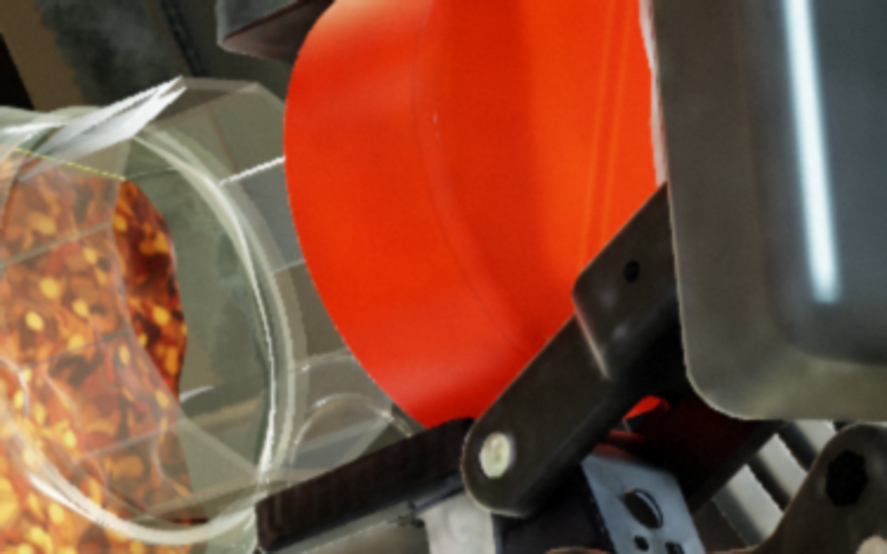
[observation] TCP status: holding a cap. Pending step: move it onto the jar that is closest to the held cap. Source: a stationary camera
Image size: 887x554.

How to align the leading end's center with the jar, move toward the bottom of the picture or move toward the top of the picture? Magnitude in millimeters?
1.0 mm up
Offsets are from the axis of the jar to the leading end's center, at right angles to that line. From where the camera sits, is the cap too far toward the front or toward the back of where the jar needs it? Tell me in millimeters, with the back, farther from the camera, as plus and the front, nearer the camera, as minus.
+2.8 mm
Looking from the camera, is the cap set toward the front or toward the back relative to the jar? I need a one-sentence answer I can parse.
It is set toward the back.
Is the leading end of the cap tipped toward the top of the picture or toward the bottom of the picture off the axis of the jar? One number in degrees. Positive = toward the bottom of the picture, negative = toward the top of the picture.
0
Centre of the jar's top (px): (259, 278)
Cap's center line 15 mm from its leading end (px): (554, 179)
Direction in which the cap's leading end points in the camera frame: [-0.78, 0.24, 0.58]
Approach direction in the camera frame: [-0.78, 0.24, 0.58]
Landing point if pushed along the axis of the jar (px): (277, 281)
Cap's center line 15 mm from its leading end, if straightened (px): (554, 180)
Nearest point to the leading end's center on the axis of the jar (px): (438, 213)
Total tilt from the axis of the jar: 0°
